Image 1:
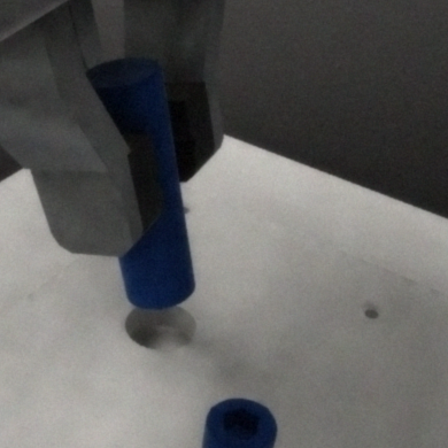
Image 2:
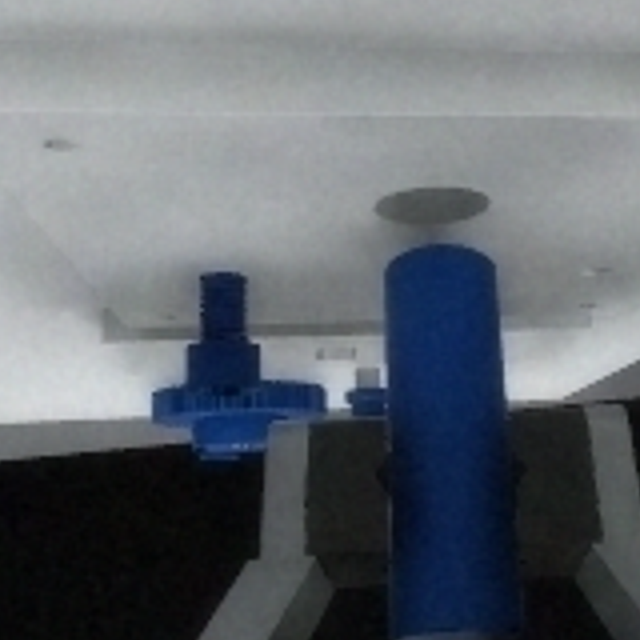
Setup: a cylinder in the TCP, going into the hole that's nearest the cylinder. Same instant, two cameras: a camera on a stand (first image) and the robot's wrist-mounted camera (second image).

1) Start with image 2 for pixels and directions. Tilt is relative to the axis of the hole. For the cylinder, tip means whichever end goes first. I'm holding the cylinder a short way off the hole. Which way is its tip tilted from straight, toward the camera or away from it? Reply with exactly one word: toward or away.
away

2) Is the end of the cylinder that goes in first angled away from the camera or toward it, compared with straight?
away

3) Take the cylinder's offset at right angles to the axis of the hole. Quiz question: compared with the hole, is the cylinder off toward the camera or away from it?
Toward it
